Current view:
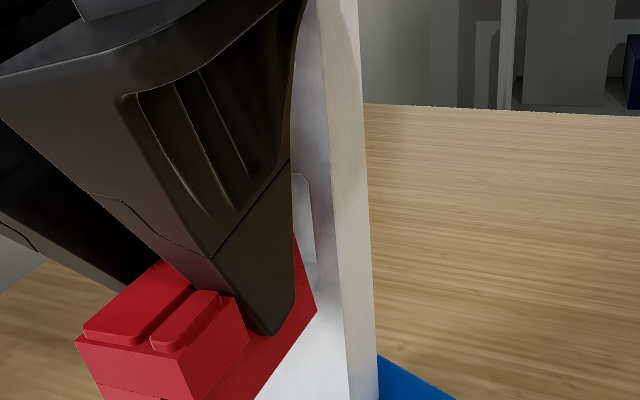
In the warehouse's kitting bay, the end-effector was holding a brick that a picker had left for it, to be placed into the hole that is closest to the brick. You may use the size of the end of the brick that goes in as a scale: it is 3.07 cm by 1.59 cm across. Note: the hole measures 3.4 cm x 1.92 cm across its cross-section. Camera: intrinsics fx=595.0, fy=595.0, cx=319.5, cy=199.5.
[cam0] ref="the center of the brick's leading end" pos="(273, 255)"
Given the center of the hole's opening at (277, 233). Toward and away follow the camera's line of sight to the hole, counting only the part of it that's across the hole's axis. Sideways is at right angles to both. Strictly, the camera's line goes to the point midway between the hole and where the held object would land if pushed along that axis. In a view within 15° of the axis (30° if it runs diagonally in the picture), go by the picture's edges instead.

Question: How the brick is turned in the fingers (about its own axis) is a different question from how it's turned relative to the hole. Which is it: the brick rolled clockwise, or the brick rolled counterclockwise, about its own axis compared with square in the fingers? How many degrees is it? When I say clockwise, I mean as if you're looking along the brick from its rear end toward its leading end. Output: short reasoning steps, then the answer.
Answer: Across its leading end, its midline runs from (254, 197) to (290, 307)
Square in the fingers, that would run from (252, 197) to (292, 308)
So it's rolled about 2° clockwise
Answer: 2° clockwise

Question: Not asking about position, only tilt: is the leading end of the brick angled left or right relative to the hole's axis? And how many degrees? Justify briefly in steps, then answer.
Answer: Leading end at (273, 255)
30 mm back along its center line: (196, 339)
If it were straight, that would be at (222, 340)
The difference has a component of 23.4 px left
At about 5.15 px/mm, that's 23.4 / 5.15 = 4.5 mm
Its rear end leans asin(4.5 / 30) = 9° that way, so its leading end points right
Answer: 9° right

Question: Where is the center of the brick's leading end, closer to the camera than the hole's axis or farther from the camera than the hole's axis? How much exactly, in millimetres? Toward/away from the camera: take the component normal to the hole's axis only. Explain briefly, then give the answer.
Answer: Leading end at (273, 255), hole at (277, 233)
Gap along the axis ≈ 10.5 mm
Pushed straight in, it lands at (286, 232)
Its miss has a component of 5.7 px closer to the camera
Scale that way ≈ 3.22 px/mm
Offset = 5.7 / 3.22 = 1.8 mm
Answer: 1.8 mm closer

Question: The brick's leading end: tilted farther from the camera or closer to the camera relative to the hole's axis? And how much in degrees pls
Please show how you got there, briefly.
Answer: If it were straight, the brick would be seen about 39° from end-on
It's seen about 48° from end-on
Its rear end leans 48 - 39 = 9° farther from the camera, so its leading end points closer to the camera
Answer: 9° closer

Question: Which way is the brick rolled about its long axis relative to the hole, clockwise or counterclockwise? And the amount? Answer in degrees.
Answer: 9° counterclockwise

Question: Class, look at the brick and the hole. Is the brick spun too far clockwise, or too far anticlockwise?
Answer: anticlockwise

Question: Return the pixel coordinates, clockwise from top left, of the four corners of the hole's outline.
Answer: (231, 170), (307, 173), (319, 291), (250, 285)

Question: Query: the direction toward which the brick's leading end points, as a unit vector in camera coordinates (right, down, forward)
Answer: [0.44, -0.48, 0.76]
